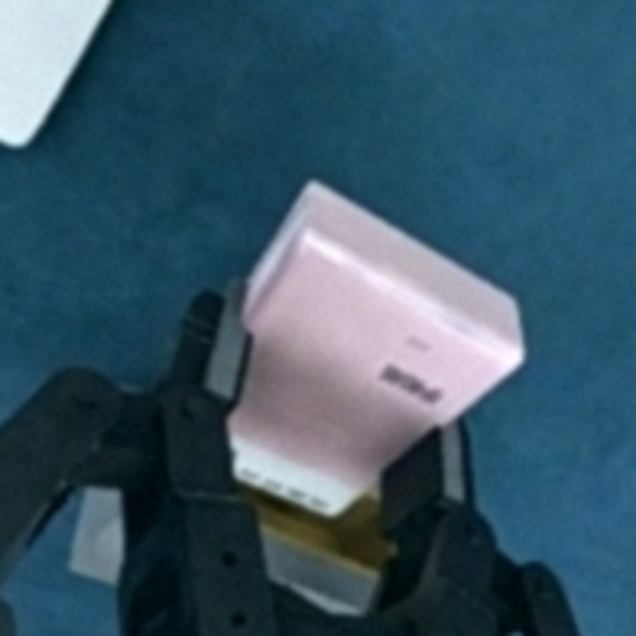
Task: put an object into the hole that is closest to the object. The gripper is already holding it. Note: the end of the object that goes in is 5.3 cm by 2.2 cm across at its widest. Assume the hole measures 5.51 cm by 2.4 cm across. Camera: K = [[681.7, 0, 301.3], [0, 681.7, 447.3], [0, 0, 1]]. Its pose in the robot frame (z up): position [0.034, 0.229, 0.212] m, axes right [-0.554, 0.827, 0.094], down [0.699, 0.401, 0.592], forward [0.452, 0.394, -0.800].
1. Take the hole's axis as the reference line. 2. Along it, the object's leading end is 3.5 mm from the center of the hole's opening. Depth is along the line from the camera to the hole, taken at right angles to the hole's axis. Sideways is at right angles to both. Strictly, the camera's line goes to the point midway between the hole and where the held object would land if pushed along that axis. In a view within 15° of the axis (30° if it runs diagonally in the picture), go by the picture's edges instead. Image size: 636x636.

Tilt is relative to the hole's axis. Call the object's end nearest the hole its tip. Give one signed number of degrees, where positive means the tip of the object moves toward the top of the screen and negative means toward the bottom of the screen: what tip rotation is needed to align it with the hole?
6
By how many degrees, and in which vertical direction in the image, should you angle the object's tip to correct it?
6° up
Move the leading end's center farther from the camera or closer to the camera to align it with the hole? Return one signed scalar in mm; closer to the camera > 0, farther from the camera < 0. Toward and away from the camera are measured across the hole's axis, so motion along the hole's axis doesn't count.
-11
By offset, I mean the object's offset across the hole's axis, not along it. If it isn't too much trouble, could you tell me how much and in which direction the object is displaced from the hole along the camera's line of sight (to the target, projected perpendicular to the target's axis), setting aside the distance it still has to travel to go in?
11 mm toward the camera
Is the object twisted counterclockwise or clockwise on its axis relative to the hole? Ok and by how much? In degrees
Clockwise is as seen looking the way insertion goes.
2° clockwise
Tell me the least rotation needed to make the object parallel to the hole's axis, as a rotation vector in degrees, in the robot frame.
[-2, 4, -4]
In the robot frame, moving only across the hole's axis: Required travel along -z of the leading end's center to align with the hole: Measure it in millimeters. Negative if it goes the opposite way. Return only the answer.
-4
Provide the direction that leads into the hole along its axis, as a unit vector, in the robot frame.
[0.93, 0.00, -0.36]
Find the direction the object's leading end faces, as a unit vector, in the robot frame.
[0.95, 0.08, -0.29]
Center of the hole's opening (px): [319, 509]
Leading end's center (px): [256, 458]
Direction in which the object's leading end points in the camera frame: [-0.49, 0.52, 0.70]
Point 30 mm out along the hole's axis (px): [386, 465]
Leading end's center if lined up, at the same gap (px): [326, 504]
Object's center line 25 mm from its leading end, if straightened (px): [307, 414]
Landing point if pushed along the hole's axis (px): [250, 463]
